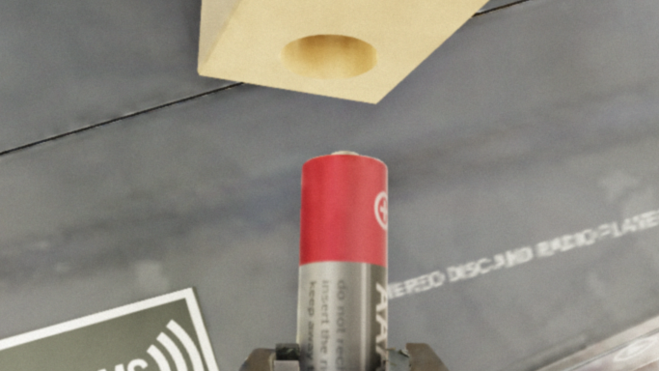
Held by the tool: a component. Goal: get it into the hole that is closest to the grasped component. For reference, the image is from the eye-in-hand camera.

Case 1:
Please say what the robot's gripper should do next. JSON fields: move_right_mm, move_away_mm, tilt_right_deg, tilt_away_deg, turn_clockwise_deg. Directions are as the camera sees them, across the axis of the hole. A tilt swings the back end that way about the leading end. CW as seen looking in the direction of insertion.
{"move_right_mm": -2.0, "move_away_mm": 2.0, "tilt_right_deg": 1, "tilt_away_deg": -4, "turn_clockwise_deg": 0}
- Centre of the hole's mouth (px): (328, 58)
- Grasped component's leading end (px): (345, 154)
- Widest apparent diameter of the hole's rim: 100 px
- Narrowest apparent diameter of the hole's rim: 45 px
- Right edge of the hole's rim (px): (379, 58)
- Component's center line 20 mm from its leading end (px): (342, 322)
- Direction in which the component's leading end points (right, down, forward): [0.02, -0.96, 0.27]
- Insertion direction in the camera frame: [0.00, -0.94, 0.33]
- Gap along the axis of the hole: 13.9 mm
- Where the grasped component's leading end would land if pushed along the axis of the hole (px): (345, 50)
